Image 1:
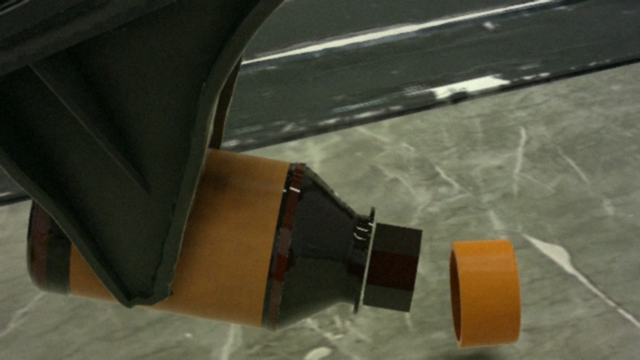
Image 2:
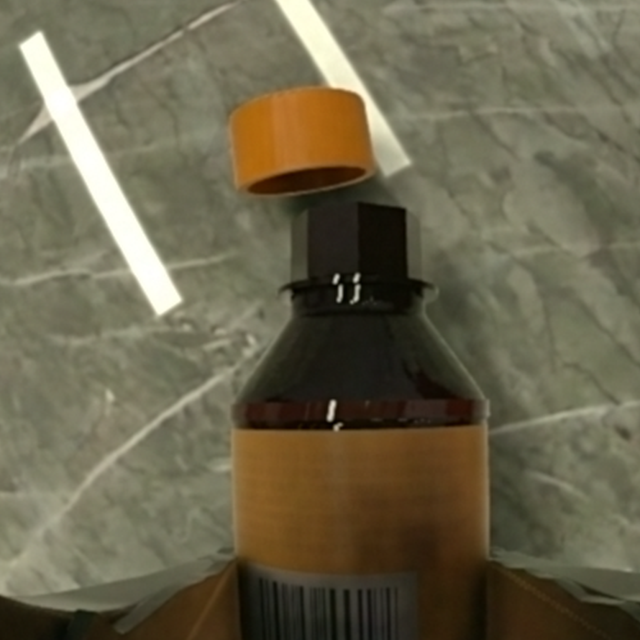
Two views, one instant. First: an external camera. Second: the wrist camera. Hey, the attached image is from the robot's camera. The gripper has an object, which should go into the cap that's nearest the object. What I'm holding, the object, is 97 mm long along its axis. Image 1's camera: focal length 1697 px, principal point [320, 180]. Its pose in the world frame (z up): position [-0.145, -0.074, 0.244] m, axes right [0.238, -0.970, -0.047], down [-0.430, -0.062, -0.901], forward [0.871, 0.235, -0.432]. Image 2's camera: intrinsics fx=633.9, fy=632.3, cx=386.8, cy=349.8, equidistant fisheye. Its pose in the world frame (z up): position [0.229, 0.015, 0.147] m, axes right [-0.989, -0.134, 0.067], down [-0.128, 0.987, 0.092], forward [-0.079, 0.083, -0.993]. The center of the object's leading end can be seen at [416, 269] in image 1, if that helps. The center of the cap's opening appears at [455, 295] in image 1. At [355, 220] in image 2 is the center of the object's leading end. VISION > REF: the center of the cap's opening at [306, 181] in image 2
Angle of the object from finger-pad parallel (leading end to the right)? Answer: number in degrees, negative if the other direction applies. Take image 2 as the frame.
0
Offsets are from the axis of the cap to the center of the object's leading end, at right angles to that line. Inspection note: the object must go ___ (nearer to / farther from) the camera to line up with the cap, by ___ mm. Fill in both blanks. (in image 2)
Farther from, 12.9 mm
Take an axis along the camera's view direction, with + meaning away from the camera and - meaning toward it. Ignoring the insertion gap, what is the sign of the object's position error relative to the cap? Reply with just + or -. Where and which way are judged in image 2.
-
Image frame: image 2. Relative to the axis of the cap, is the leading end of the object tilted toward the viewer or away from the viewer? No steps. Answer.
Away
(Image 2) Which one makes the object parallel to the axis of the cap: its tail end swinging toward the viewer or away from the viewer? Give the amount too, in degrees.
11 degrees away
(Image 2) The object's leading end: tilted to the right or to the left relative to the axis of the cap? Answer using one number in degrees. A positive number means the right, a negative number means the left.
+8
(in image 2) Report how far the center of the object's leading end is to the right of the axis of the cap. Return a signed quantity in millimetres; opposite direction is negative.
+8.0
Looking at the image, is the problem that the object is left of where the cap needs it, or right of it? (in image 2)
It's right of it.
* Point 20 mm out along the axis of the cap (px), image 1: [379, 300]
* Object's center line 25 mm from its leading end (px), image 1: [320, 252]
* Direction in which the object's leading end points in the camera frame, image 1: [0.98, 0.17, -0.02]
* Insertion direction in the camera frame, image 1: [1.00, -0.06, 0.02]
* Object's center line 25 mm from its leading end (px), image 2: [357, 360]
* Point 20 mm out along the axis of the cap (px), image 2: [321, 279]
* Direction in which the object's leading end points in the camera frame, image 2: [-0.02, -0.99, 0.10]
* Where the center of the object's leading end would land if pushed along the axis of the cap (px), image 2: [346, 161]
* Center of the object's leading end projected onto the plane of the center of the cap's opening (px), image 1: [458, 266]
